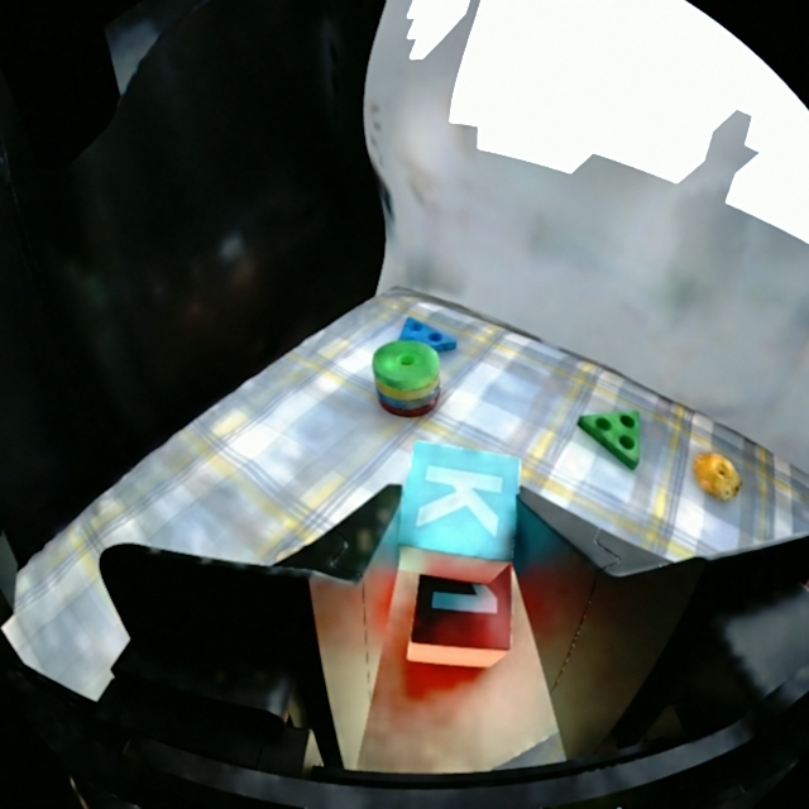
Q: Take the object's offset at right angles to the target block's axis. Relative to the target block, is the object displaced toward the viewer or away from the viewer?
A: Away from the viewer
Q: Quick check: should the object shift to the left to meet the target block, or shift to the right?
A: It should shift to the right.
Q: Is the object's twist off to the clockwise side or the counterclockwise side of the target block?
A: clockwise
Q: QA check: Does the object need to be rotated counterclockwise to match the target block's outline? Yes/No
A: Yes
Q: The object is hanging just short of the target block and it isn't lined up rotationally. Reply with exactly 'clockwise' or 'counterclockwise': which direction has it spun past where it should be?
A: clockwise
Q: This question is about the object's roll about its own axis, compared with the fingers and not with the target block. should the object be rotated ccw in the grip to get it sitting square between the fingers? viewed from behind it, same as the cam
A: yes
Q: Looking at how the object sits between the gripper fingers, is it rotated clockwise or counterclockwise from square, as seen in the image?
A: Clockwise
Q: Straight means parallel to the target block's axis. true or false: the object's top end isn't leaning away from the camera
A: true
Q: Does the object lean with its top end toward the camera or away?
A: toward
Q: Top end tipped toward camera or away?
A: toward
